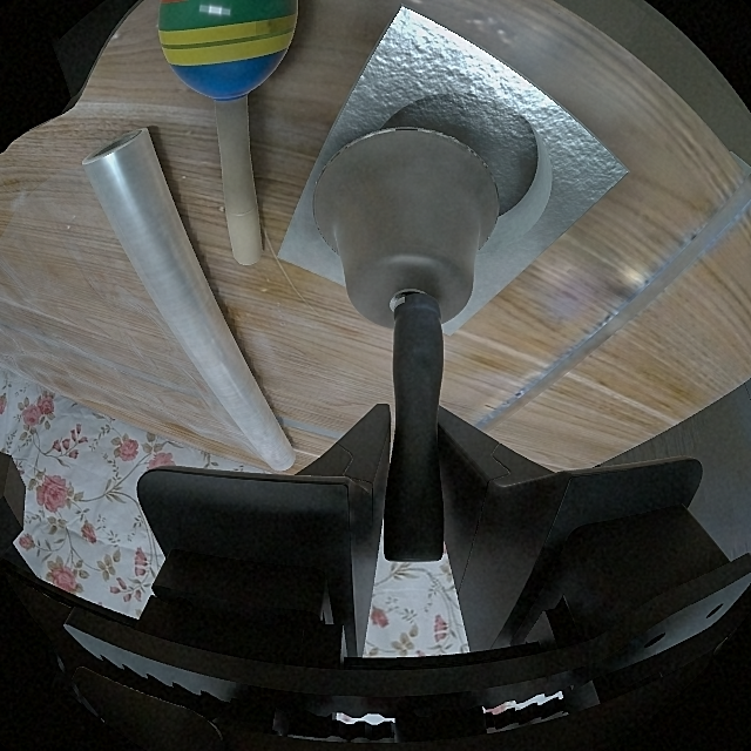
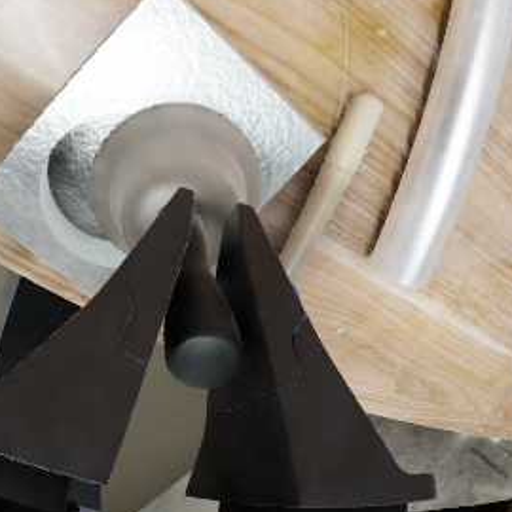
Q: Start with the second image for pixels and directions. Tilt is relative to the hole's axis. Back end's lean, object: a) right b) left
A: b
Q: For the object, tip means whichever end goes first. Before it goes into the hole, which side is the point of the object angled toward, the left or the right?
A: It's angled toward the right.
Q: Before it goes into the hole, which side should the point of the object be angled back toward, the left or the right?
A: It should be angled back toward the left.
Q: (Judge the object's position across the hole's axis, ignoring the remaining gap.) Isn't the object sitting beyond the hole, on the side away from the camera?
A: No
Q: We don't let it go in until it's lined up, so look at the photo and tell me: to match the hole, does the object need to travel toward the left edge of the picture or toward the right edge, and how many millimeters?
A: Toward the left edge, 24 mm
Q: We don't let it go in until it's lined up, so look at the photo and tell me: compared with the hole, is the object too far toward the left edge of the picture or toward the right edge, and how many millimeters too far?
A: Toward the right edge, 24 mm
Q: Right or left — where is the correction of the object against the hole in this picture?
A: Left
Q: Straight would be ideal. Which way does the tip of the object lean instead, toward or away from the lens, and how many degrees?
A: Away from the lens, 7.9°
